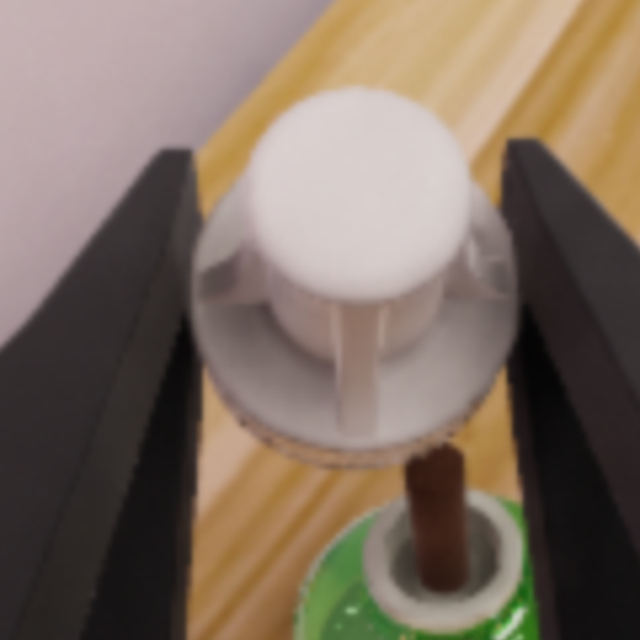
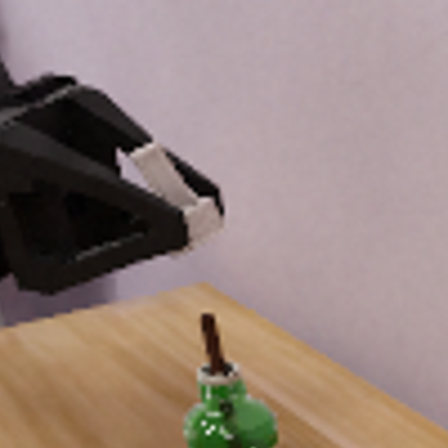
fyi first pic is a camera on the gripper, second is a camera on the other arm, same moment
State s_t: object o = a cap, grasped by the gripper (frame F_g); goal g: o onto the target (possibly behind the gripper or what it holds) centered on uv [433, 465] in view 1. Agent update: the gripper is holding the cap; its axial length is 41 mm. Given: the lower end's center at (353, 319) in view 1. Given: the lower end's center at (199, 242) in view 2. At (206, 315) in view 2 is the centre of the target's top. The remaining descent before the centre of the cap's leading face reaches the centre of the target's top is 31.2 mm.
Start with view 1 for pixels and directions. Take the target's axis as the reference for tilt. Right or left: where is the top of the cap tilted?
right
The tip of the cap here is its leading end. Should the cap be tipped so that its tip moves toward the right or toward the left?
Its tip should move toward the right.
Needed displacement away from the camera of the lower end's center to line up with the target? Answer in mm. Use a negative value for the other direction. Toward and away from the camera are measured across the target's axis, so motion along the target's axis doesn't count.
-0.8
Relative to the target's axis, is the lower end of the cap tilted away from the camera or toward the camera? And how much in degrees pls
22.6° away
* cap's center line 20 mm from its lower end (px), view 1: (355, 267)
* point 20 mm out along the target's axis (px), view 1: (424, 377)
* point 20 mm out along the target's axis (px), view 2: (197, 271)
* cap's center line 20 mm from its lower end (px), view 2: (173, 197)
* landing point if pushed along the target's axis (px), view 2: (214, 311)
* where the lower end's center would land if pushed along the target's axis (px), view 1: (379, 466)
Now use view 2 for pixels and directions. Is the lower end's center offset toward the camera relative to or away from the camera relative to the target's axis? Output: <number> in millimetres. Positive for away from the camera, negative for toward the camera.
4.8
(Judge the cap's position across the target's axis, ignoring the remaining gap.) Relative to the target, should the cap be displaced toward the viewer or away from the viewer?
Toward the viewer
